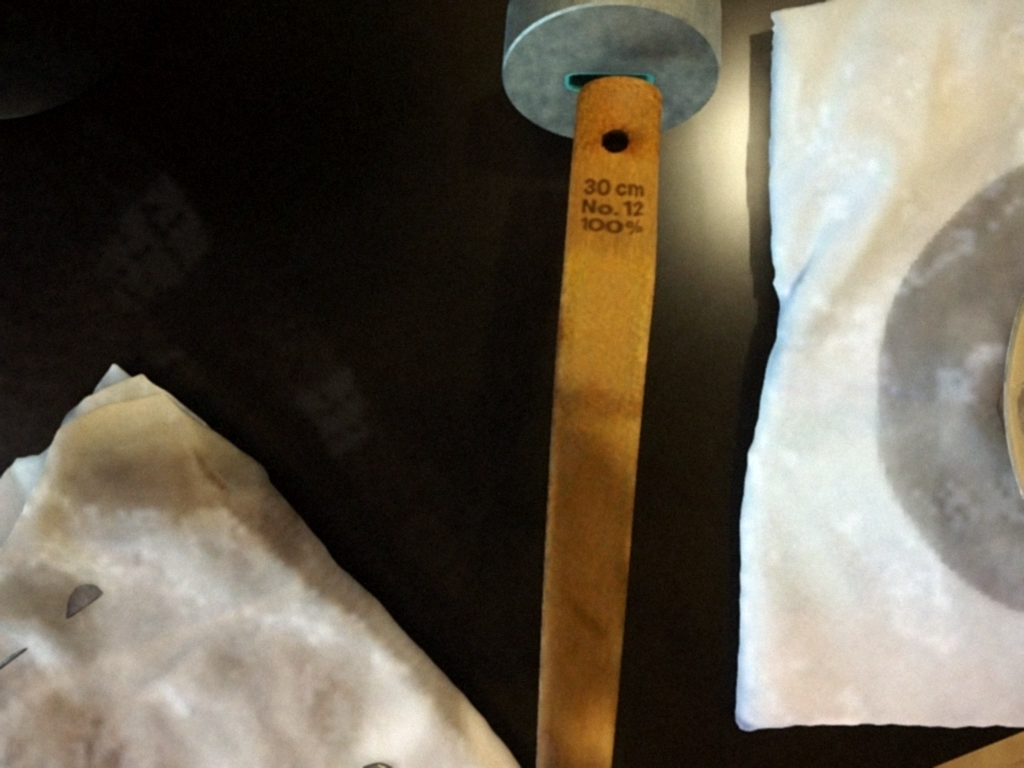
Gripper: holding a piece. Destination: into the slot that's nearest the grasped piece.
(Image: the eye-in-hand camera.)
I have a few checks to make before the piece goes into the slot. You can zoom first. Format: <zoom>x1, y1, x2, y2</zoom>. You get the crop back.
<zoom>420, 0, 930, 510</zoom>
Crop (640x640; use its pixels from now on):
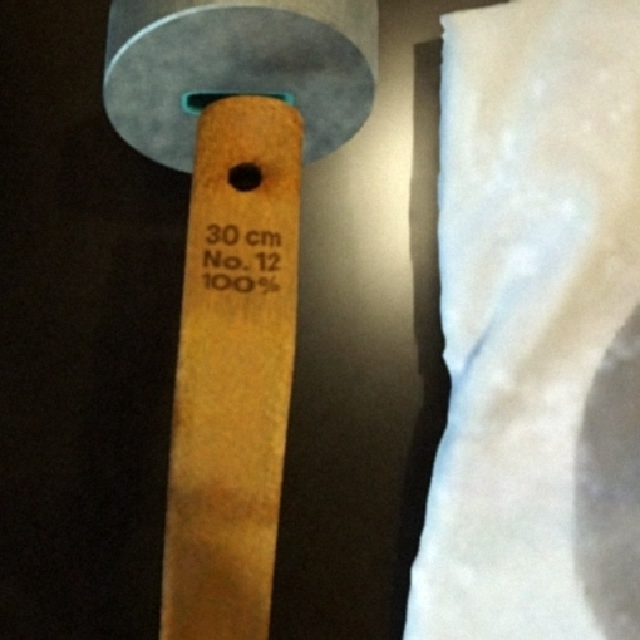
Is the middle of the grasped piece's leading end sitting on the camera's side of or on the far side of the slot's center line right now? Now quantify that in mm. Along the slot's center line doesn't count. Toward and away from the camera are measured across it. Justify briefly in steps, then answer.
Leading end at (250, 106), slot at (236, 104)
Gap along the axis ≈ 8.8 mm
Pushed straight in, it lands at (252, 70)
Its miss has a component of 34.1 px towards the camera
Scale that way ≈ 2.96 px/mm
Offset = 34.1 / 2.96 = 11.5 mm
Final answer: 11.5 mm to the camera's side
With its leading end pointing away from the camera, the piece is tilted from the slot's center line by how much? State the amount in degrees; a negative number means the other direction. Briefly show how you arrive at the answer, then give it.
If it were straight, the piece would be seen about 54° from end-on
It's seen about 49° from end-on
Its back end leans 54 - 49 = 5° towards the camera, so its leading end points away from the camera
Final answer: 5
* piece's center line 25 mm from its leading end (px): (244, 206)
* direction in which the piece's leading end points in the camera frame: [0.10, -0.95, 0.30]
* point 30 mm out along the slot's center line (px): (231, 224)
